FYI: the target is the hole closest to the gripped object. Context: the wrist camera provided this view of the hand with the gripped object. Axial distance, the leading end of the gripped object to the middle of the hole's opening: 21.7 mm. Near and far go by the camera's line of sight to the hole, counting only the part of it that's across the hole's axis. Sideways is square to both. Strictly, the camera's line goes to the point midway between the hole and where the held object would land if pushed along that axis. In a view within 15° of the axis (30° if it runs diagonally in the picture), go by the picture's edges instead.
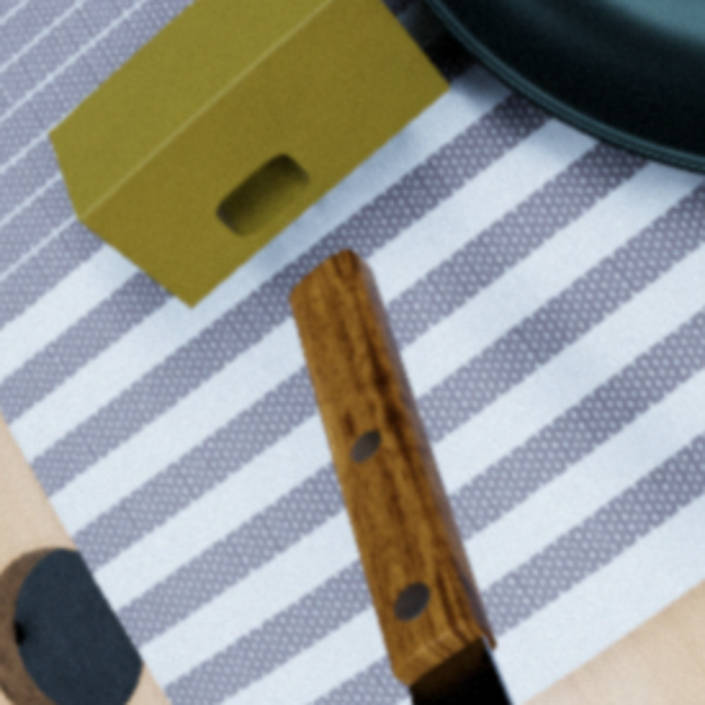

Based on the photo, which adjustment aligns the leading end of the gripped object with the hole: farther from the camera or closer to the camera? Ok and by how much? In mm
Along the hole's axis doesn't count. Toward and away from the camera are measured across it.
closer, 8.7 mm
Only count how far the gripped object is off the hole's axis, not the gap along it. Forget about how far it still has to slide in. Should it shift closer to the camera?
Yes
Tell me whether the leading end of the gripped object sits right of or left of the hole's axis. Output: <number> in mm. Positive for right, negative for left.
2.9
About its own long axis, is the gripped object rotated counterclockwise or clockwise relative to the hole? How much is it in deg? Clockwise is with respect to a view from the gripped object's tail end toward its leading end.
counterclockwise, 2 deg
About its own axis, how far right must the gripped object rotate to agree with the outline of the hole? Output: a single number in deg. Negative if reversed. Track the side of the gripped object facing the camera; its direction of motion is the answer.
2
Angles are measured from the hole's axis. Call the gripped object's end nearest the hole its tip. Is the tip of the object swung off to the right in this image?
Yes.
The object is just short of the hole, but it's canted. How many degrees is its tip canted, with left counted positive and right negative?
-7°
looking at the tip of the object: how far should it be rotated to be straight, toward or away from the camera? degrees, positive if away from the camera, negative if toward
-12°
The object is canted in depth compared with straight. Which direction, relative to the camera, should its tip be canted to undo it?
Toward the camera
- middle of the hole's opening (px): (263, 196)
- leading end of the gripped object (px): (328, 277)
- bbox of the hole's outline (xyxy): [217, 154, 308, 236]
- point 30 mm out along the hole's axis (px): (313, 282)
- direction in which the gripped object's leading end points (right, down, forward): [-0.19, -0.51, 0.84]
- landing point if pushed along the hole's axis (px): (291, 216)
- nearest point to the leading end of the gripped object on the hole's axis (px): (298, 256)
